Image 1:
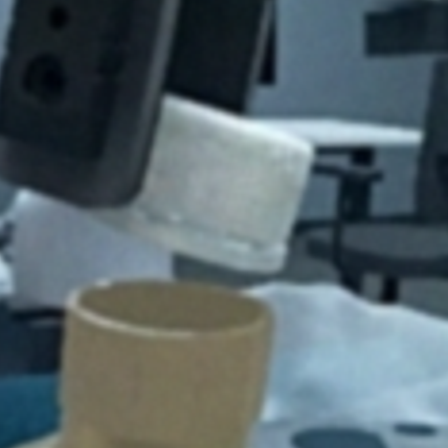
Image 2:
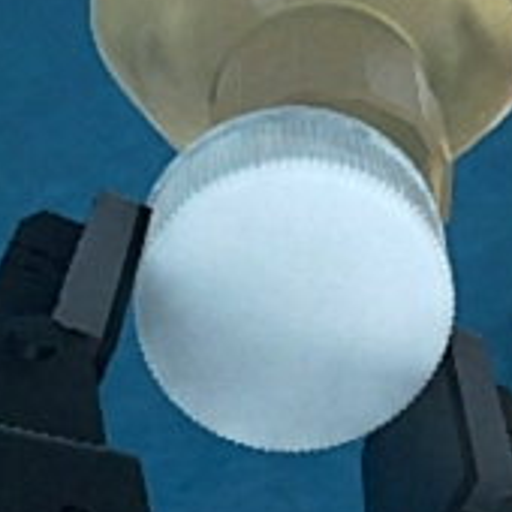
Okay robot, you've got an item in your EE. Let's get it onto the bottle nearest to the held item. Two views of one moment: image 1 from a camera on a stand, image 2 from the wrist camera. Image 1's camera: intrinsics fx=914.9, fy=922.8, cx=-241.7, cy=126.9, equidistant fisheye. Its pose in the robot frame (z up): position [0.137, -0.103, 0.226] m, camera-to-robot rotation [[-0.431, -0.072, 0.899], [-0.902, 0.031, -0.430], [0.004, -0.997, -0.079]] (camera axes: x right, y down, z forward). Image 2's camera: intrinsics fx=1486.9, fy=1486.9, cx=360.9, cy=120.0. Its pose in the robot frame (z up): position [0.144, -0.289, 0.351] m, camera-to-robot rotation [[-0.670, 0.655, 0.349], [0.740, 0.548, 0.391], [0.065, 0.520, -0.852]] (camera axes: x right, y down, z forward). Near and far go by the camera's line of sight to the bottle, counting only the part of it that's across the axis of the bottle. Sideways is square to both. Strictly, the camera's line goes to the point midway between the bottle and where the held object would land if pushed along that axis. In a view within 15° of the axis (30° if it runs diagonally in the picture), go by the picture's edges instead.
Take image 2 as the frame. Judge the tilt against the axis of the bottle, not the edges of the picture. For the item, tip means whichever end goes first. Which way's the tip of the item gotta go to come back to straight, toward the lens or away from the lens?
Toward
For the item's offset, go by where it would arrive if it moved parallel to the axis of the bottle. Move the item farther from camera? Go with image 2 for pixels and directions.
No
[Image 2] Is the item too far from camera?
Yes
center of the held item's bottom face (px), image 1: [166, 226]
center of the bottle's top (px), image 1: [170, 304]
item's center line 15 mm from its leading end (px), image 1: [197, 132]
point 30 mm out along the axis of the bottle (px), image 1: [183, 100]
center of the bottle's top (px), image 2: [330, 195]
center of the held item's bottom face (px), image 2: [291, 252]
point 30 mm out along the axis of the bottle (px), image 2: [343, 344]
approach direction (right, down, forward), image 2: [-0.06, -0.52, 0.85]
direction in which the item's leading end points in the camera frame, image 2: [-0.06, -0.28, 0.96]
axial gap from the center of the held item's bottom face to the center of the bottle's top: 11 mm
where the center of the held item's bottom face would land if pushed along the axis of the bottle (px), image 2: [289, 204]
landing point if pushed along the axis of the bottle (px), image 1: [161, 295]
